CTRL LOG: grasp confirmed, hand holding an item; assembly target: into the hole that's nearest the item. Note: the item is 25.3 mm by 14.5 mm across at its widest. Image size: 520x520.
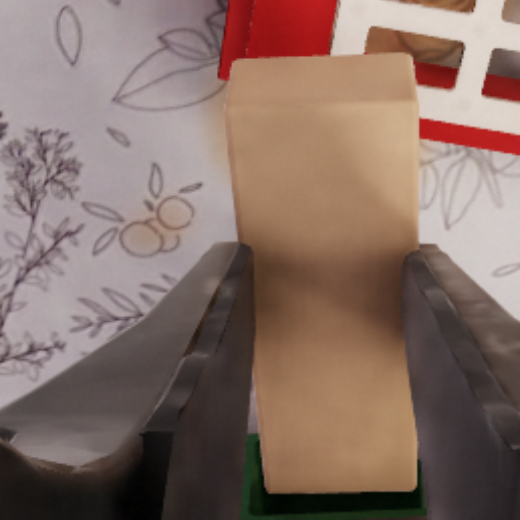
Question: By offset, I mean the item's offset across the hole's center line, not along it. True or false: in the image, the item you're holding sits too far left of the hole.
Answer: False
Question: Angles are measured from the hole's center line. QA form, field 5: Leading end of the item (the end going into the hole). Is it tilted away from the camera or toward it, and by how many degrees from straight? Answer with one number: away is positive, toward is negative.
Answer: 9°
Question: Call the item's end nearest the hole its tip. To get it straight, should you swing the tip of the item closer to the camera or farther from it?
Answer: closer
